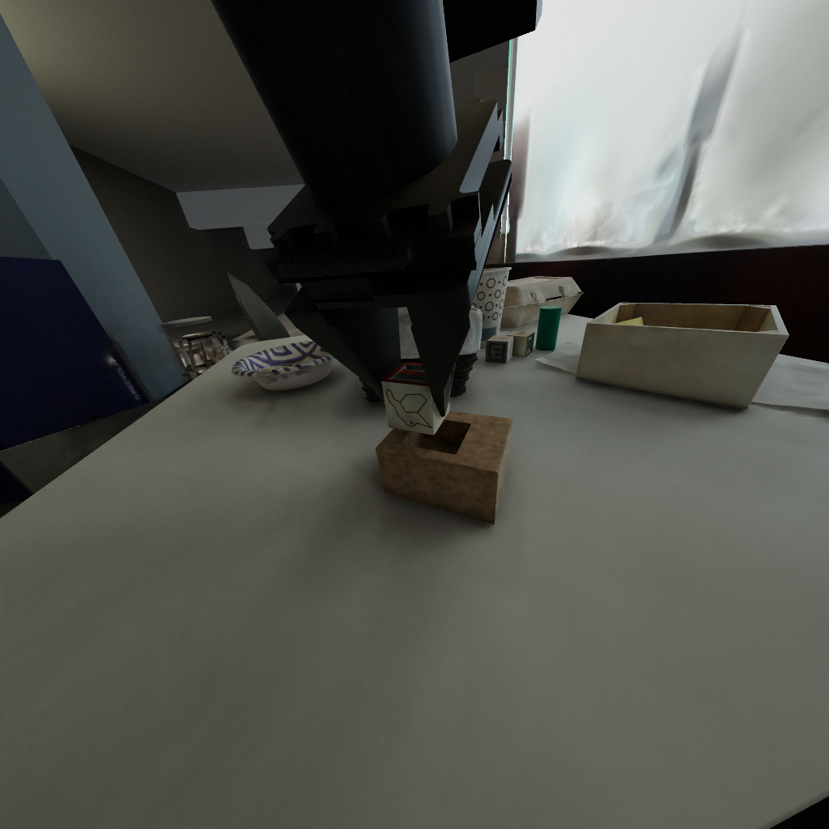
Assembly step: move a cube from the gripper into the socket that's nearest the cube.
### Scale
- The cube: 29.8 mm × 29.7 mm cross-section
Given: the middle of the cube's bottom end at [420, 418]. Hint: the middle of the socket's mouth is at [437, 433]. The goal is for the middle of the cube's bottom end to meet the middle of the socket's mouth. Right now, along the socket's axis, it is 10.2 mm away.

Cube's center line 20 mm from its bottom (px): [417, 389]
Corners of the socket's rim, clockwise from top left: [422, 416], [471, 423], [456, 454], [400, 444]
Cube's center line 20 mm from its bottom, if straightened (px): [417, 389]
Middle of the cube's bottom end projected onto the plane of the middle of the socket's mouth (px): [421, 432]
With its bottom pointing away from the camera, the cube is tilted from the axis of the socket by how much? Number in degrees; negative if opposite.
2
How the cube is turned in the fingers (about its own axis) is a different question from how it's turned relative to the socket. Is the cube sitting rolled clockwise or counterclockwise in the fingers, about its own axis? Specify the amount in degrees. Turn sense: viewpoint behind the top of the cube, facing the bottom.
Clockwise, 1 degree
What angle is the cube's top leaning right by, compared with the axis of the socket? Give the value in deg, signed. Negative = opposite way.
0
